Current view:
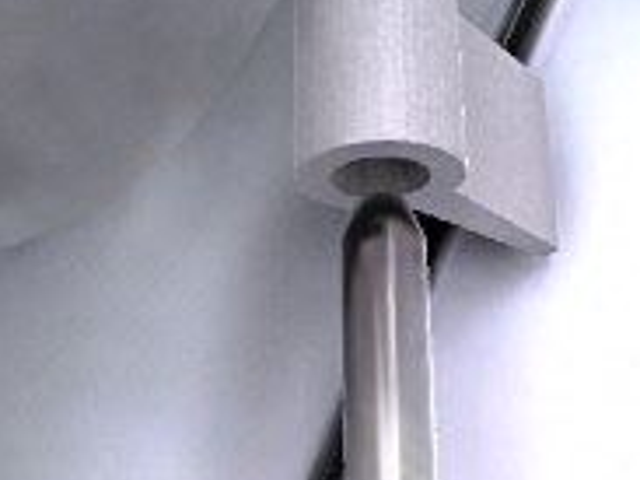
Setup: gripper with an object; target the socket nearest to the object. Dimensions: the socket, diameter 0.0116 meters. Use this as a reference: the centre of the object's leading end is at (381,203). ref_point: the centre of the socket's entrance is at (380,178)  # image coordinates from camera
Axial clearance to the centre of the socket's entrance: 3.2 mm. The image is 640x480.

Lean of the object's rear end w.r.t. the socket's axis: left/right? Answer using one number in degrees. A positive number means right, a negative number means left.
0

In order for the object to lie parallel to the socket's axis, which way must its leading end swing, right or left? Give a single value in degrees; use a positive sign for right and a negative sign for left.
0

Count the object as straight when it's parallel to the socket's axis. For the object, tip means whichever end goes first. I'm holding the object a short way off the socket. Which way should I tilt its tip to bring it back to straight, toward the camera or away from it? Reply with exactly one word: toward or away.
toward

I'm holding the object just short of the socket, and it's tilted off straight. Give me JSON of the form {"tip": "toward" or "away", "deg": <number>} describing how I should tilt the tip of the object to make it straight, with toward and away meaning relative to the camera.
{"tip": "toward", "deg": 5}
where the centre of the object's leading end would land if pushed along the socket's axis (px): (380,178)
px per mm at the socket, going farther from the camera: 3.6
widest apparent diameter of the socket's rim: 102 px
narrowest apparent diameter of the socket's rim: 41 px

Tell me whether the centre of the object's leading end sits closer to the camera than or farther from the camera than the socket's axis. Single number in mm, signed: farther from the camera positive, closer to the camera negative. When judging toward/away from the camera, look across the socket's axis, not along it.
0.0
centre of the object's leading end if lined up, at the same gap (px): (381,203)
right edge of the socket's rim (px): (432,176)
